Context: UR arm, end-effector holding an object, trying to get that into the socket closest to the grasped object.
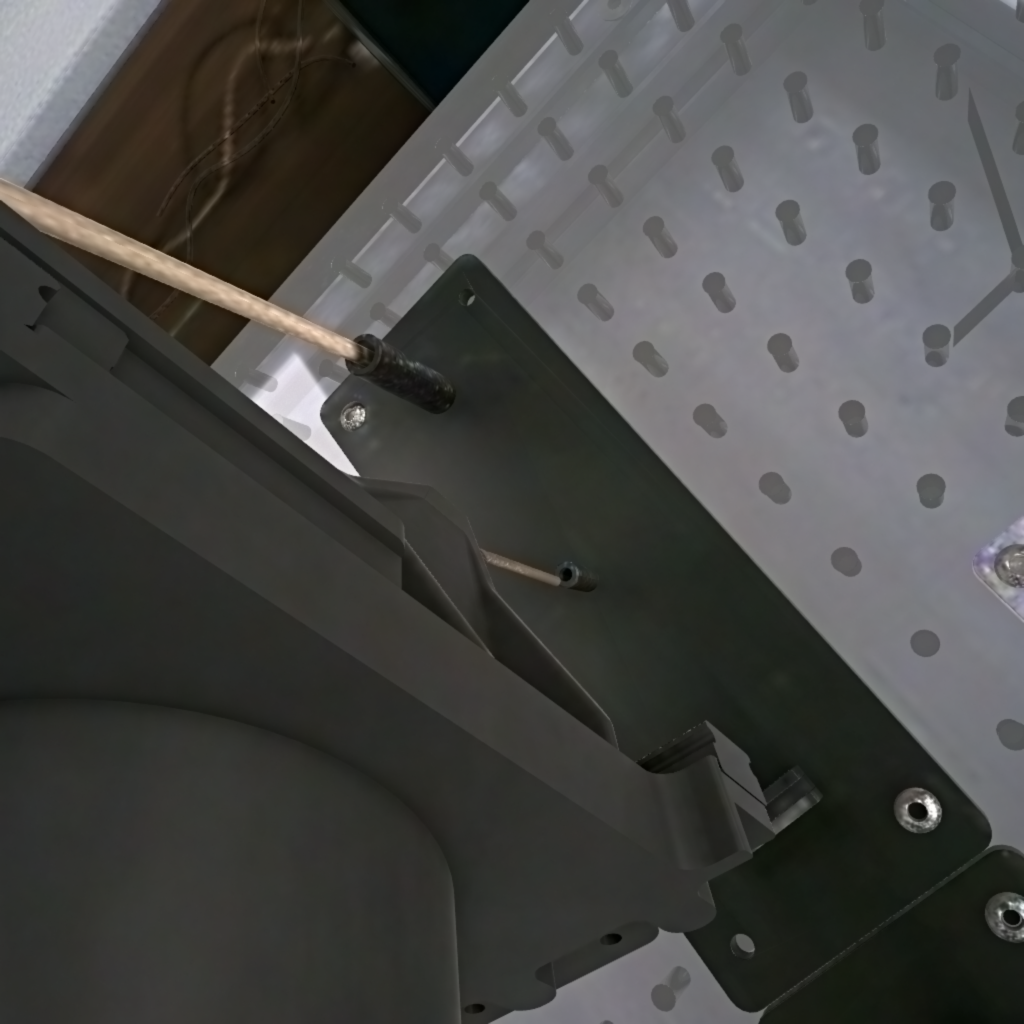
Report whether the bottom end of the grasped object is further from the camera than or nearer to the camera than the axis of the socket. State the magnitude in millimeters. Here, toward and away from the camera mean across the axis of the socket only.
Nearer, 0.4 mm

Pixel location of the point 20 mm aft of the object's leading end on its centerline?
[512, 565]

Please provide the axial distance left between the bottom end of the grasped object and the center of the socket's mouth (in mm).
5.4 mm

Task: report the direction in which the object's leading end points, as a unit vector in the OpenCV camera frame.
[0.52, 0.24, 0.82]

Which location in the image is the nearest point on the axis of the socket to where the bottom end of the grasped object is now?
[557, 572]

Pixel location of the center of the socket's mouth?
[565, 574]

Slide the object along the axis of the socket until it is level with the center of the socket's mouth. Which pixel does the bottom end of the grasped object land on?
[565, 583]

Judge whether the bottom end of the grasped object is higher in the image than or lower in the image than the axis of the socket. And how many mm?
Lower, 2.1 mm

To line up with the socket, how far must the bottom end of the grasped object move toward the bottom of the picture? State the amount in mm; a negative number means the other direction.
-2.1

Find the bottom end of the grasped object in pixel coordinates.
[556, 581]

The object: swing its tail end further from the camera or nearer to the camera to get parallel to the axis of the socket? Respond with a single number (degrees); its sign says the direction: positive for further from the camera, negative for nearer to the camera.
-7.1

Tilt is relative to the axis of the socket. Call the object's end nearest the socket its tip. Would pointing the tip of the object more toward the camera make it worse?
Yes

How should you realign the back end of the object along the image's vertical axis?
Tilt it down

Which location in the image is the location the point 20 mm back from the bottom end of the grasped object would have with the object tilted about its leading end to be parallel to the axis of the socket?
[520, 573]

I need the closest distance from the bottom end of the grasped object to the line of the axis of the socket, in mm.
2.1 mm
